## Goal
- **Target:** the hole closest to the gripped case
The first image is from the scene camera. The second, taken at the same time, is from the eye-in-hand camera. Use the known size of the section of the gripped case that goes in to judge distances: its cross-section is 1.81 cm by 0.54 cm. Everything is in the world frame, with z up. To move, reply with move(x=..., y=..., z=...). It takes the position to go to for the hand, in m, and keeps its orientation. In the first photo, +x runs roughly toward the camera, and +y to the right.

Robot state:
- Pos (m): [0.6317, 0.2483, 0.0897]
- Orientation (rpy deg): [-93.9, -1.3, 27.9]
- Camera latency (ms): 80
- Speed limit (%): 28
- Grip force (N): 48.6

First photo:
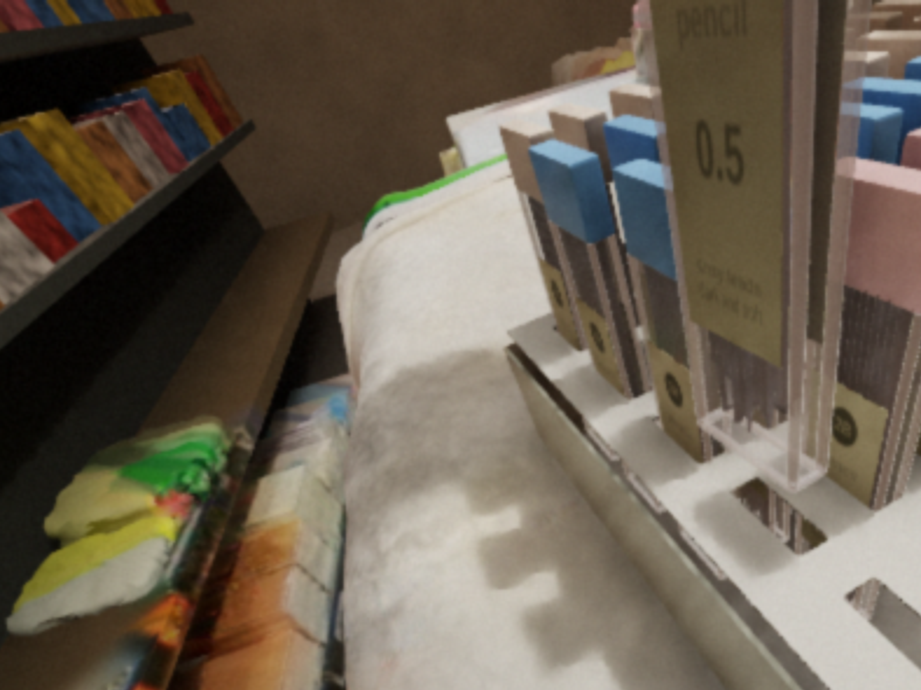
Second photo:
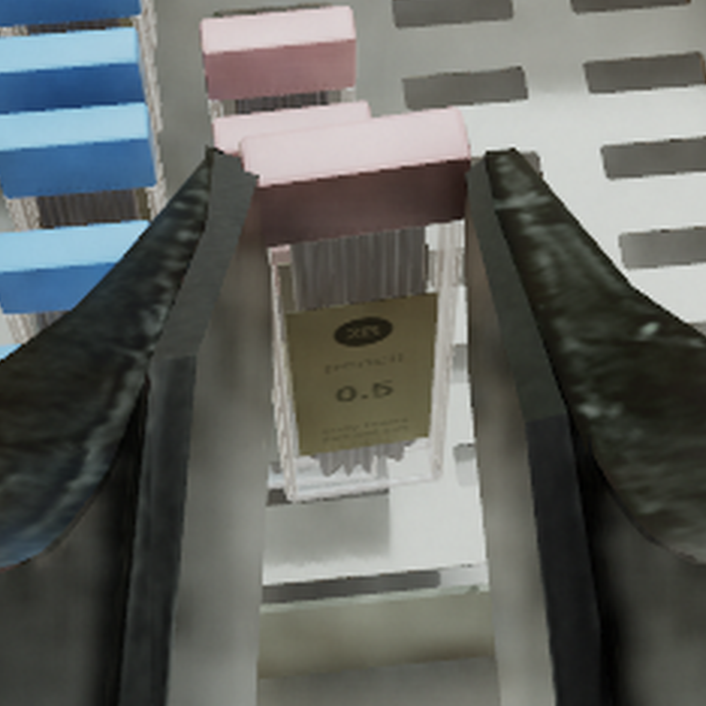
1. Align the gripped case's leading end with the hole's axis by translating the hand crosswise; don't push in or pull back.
move(x=0.6242, y=0.2514, z=0.0897)

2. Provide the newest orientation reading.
[-93.9, -1.3, 27.9]

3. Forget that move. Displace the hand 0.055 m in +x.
move(x=0.6867, y=0.2483, z=0.0897)
